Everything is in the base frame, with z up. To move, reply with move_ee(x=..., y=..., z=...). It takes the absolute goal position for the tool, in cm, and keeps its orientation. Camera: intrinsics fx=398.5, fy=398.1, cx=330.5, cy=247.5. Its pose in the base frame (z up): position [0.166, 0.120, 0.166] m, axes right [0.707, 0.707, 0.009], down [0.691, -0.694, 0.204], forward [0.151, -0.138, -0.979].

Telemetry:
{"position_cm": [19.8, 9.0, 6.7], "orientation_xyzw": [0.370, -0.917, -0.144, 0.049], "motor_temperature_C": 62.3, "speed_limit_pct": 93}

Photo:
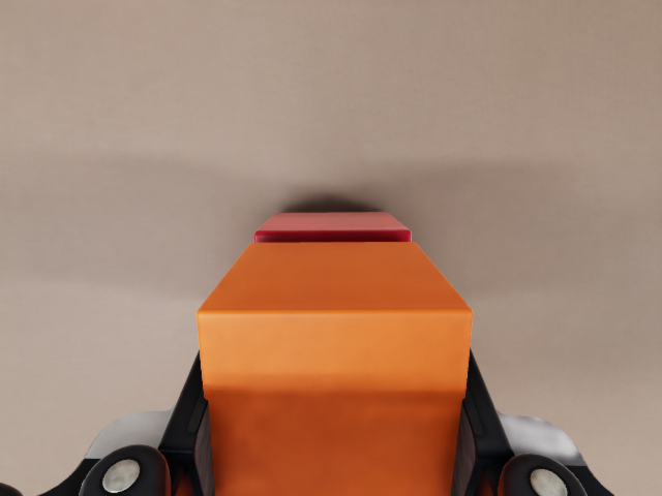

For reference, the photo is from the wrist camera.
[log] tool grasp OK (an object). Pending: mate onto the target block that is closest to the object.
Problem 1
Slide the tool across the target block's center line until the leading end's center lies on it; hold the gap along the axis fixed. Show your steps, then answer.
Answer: Now at [19.8, 9.0, 6.7]
Move by [-0.2, 0.2, 0.0]
x: 19.8 - 0.2 = 19.6
y: 9.0 + 0.2 = 9.2
z: 6.7 + 0.0 = 6.7
=> move_ee(x=19.6, y=9.2, z=6.7)

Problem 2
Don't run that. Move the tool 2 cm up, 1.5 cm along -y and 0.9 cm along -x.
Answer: move_ee(x=18.9, y=7.5, z=8.7)
